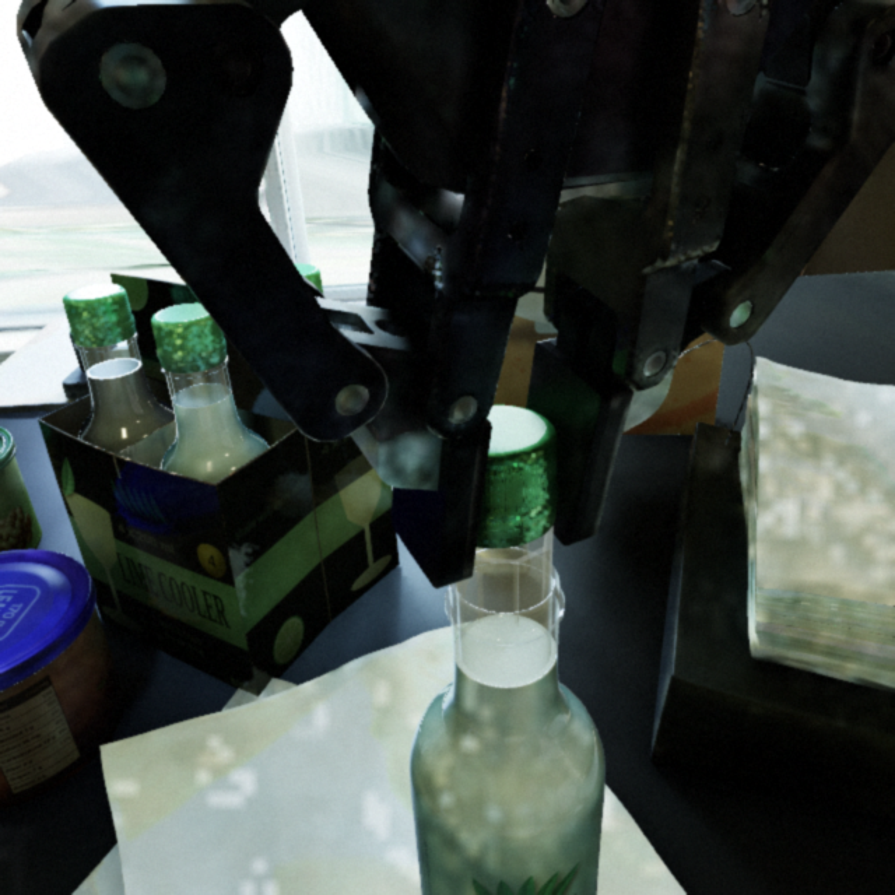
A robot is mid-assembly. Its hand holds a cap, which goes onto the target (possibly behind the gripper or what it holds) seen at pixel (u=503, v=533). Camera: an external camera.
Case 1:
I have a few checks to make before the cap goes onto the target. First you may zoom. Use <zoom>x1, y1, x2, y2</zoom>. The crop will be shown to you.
<zoom>380, 370, 580, 570</zoom>
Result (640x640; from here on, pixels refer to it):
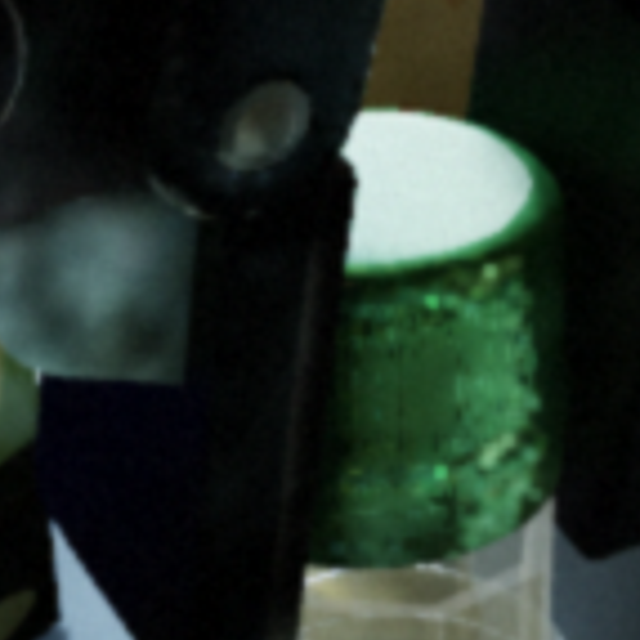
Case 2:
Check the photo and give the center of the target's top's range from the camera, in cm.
16.1 cm
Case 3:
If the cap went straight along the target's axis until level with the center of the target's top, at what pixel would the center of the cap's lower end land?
(366, 487)
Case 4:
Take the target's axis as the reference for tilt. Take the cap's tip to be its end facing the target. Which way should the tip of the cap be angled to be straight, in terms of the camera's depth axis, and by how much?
Away from the camera, 2°
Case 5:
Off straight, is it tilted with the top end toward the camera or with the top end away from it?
Top away
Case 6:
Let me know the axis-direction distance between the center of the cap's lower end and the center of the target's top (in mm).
2.1 mm
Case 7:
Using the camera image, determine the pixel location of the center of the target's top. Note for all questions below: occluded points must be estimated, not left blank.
(392, 521)
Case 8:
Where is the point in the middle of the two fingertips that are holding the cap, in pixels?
(364, 522)
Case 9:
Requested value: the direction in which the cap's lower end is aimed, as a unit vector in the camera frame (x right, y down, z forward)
[0.05, 0.89, 0.46]
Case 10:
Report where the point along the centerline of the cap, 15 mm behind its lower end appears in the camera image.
(361, 254)
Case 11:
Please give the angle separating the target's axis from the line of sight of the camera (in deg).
54°
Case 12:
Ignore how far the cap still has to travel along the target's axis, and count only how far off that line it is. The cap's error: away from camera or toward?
Away from the camera.
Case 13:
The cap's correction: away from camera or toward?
Toward the camera.
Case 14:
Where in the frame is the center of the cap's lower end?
(366, 460)
